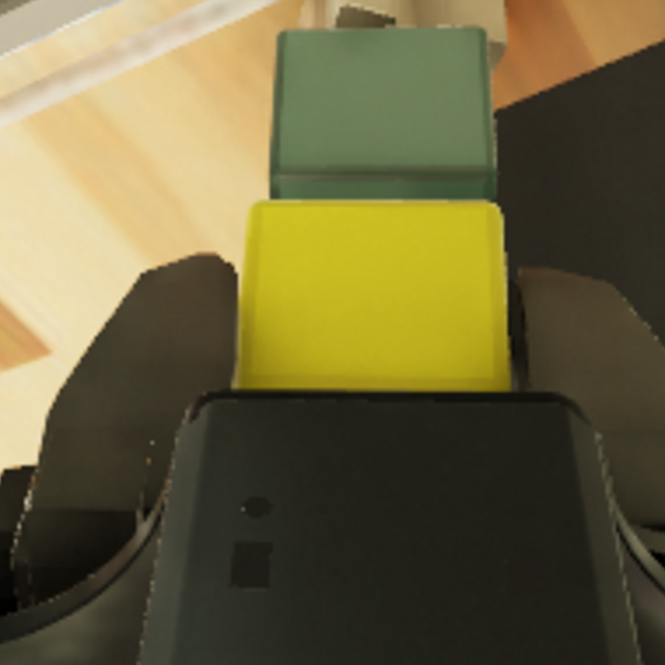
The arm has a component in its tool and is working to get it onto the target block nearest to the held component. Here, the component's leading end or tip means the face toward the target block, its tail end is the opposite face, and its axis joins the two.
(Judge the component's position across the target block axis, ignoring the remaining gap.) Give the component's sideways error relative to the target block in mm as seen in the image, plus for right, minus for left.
-2 mm

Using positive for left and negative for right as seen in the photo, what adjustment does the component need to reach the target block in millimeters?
-2 mm
